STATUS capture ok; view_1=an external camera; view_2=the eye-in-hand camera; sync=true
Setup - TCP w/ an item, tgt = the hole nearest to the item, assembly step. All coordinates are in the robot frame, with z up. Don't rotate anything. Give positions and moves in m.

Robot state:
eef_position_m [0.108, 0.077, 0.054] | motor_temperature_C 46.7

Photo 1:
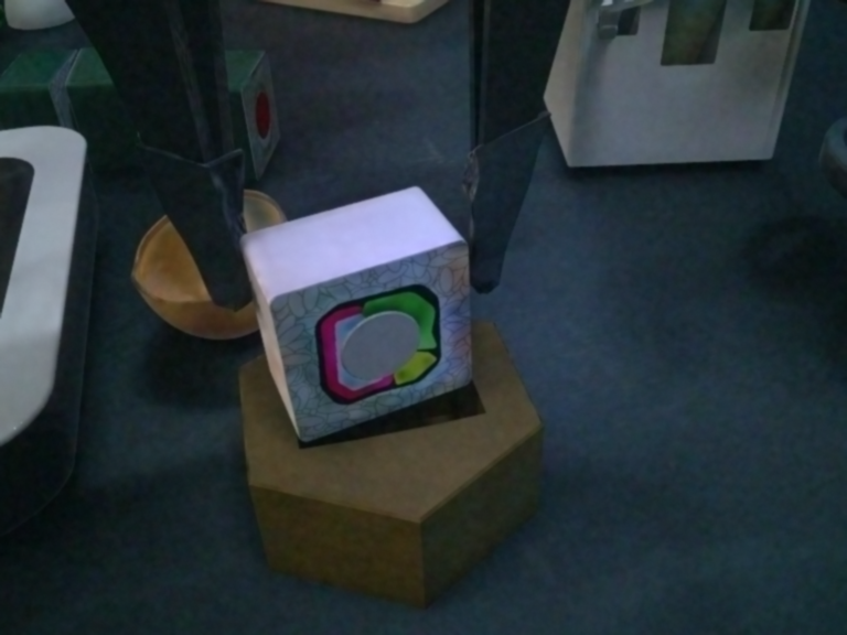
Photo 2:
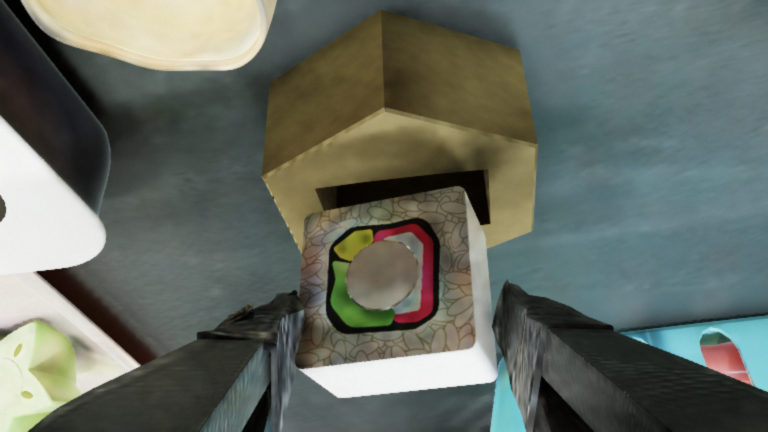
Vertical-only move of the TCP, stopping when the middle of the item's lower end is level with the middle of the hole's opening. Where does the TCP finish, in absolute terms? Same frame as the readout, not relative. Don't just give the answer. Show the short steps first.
Now at [0.108, 0.077, 0.054]
Move by [0.000, 0.000, -0.004]
x: 0.108 + 0.000 = 0.108
y: 0.077 + 0.000 = 0.077
z: 0.054 - 0.004 = 0.050
Answer: [0.108, 0.077, 0.050]

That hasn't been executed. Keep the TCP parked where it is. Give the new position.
[0.108, 0.077, 0.054]
